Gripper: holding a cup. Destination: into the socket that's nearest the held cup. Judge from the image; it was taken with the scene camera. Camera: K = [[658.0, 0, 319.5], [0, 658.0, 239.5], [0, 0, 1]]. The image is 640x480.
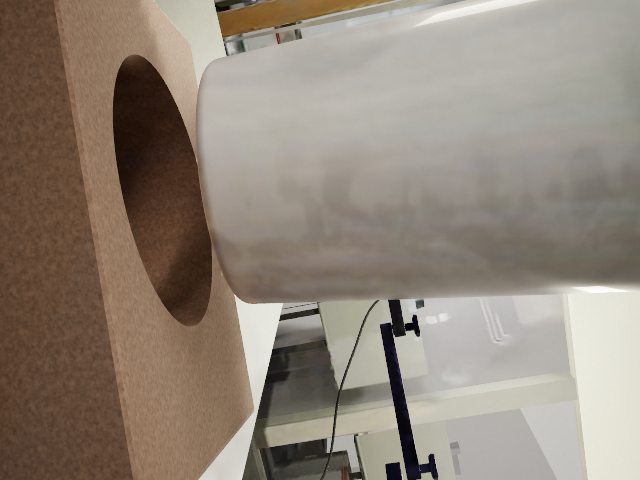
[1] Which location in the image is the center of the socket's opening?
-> [171, 192]

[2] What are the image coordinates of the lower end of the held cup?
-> [230, 184]

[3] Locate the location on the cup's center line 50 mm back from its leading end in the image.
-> [415, 160]

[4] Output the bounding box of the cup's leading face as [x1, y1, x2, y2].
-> [192, 62, 258, 303]

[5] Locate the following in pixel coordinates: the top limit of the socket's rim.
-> [141, 56]

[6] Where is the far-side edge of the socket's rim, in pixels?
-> [202, 186]

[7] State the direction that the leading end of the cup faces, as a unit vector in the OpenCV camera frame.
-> [-0.99, 0.12, 0.11]

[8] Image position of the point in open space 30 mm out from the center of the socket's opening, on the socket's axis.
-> [278, 171]

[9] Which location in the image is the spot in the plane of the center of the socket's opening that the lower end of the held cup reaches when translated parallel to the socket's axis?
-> [172, 195]

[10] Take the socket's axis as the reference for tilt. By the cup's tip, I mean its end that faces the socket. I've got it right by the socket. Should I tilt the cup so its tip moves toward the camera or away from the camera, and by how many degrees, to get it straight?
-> Tip toward the camera, 2.1°

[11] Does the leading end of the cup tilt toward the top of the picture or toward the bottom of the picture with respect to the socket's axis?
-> Up

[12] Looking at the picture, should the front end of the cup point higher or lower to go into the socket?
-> lower

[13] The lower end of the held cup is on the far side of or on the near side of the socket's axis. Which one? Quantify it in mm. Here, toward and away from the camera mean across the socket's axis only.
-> Far side, 0.6 mm
